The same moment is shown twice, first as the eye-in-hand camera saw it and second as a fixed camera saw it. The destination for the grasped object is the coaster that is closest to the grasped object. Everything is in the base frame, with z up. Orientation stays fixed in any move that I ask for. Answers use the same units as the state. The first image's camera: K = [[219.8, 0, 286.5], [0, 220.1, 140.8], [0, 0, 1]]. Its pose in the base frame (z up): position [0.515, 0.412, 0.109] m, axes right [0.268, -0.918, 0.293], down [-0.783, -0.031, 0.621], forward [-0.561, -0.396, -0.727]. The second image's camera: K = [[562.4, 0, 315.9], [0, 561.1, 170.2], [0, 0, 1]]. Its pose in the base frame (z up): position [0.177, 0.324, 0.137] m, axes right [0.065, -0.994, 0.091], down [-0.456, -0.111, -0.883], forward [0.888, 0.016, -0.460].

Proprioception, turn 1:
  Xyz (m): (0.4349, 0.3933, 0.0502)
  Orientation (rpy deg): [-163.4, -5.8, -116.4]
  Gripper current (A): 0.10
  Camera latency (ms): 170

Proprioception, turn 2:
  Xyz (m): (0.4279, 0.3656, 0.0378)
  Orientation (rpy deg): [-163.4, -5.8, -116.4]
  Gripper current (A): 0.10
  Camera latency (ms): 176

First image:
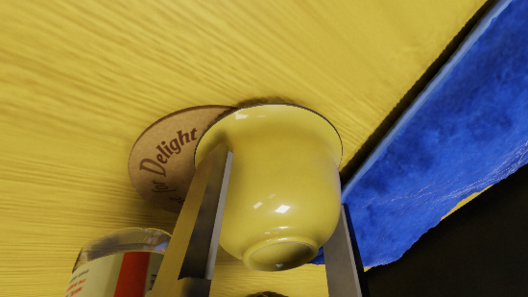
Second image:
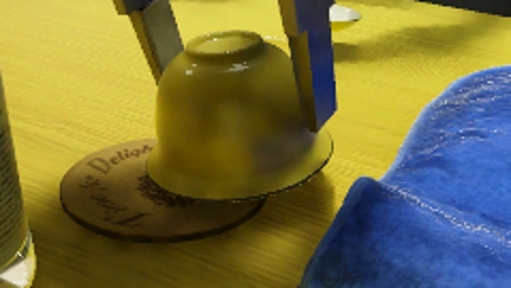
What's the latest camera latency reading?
176 ms
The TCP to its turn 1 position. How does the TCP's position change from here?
(0.0070, 0.0277, 0.0124)
